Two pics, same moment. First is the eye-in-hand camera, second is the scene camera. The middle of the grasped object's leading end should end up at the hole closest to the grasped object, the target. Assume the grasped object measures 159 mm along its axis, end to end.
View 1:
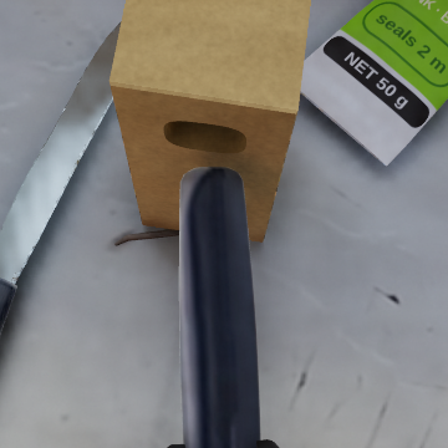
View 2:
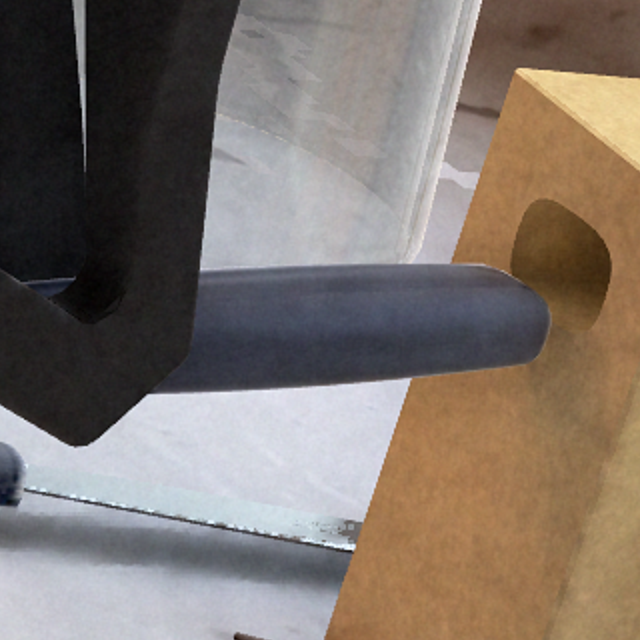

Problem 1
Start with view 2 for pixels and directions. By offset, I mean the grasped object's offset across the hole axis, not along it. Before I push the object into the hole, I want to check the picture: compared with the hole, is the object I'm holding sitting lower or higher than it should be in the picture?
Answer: lower
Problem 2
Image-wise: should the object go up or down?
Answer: Up
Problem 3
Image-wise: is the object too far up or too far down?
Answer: Too far down
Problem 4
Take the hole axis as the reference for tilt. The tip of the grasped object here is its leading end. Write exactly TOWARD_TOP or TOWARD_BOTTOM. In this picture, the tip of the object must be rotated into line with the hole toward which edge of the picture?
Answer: TOWARD_BOTTOM
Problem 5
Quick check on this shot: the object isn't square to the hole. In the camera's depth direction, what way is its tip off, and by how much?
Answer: Away from the camera, 9°
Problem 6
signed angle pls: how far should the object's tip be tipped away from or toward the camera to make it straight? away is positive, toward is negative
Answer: -9°
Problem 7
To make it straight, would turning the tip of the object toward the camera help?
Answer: Yes
